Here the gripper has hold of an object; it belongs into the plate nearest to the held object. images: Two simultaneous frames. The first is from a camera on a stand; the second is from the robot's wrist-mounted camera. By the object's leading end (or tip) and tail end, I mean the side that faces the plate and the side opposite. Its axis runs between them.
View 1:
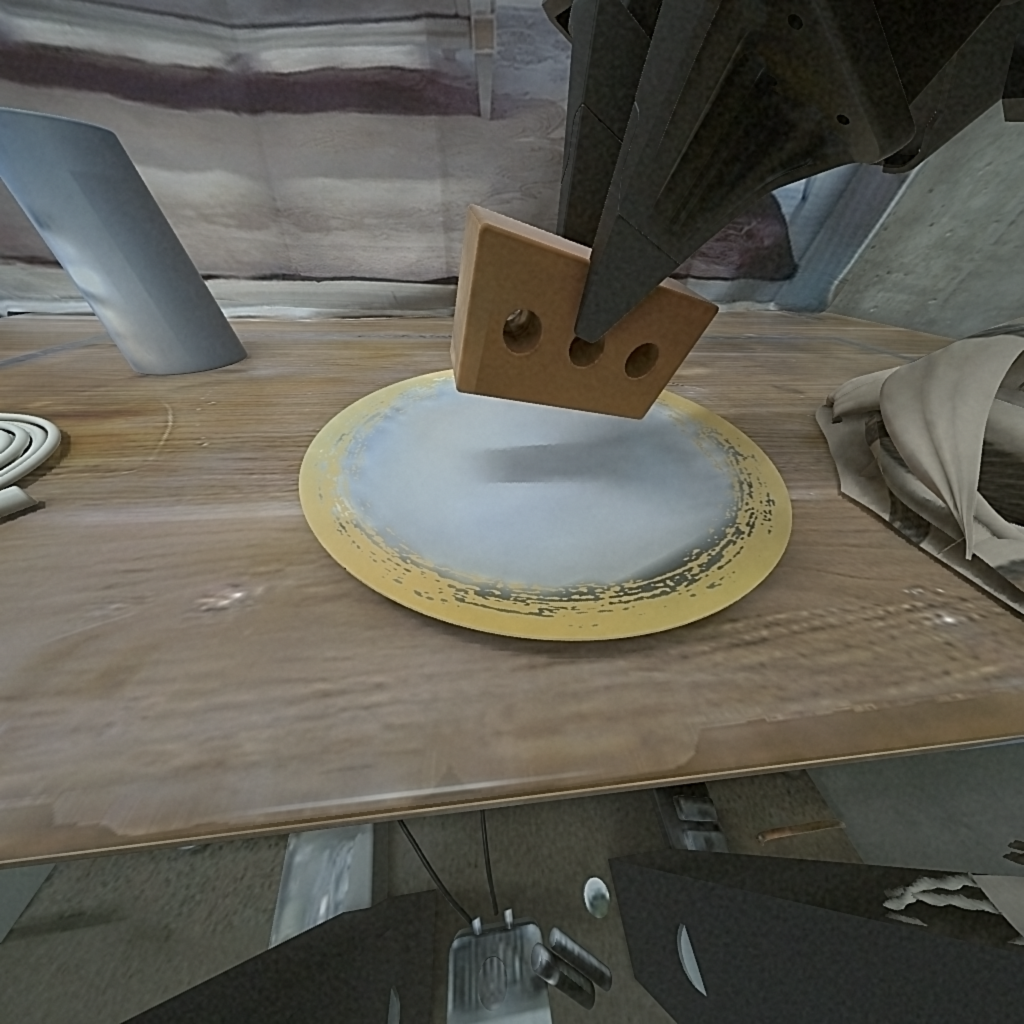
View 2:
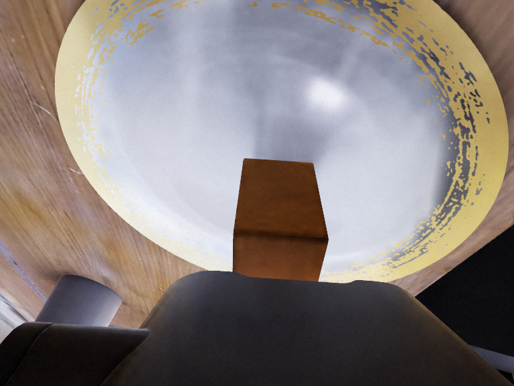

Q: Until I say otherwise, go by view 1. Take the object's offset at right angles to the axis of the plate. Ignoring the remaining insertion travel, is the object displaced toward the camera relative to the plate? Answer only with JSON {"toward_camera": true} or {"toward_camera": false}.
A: {"toward_camera": true}

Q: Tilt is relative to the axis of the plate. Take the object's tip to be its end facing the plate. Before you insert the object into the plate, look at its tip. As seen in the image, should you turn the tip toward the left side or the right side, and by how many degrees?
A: The right side, 15.2 degrees

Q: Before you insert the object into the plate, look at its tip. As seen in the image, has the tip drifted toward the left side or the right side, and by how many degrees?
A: The left side, 15.2 degrees

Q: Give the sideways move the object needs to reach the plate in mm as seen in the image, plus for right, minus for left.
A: -3.8 mm

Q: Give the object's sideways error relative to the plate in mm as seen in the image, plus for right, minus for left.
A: +3.8 mm

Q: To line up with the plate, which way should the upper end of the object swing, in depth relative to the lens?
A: Away from the lens
